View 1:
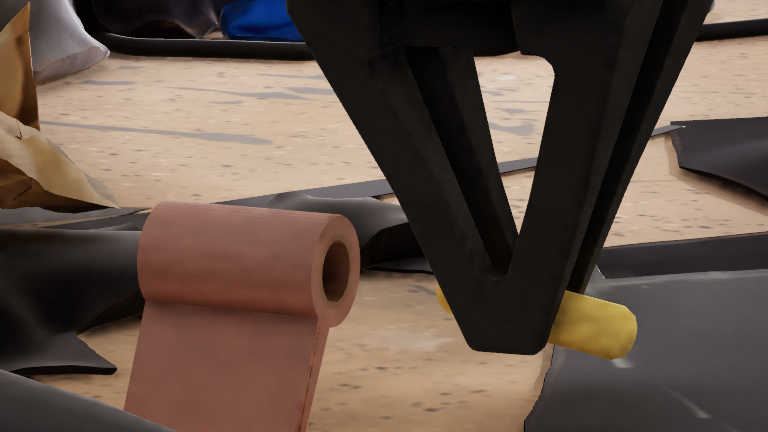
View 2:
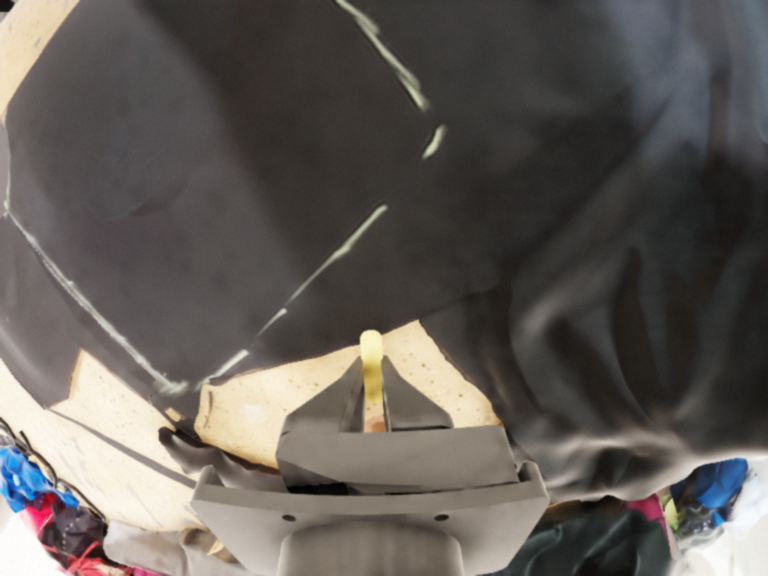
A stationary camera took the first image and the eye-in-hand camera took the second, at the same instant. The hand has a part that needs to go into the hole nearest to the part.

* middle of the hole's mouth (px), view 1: (336, 271)
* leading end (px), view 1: (441, 285)
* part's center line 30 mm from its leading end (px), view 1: (586, 324)
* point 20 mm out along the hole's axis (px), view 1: (430, 280)
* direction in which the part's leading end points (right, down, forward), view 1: [-0.90, -0.24, 0.38]
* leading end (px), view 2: (374, 400)
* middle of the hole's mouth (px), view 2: (381, 429)
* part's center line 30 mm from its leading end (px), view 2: (371, 349)
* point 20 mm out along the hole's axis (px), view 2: (379, 404)
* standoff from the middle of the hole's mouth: 21.2 mm
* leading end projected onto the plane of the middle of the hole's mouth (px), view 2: (376, 427)
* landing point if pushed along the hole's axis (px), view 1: (341, 275)
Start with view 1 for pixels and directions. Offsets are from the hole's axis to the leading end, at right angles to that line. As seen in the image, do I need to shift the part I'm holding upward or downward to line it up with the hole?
upward
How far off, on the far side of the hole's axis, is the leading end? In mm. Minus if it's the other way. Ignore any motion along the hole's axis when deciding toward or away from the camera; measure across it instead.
2.7
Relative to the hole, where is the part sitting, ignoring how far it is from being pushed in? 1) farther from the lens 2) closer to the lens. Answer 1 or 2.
1
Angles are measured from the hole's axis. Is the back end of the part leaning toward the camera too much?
No
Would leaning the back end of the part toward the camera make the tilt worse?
No
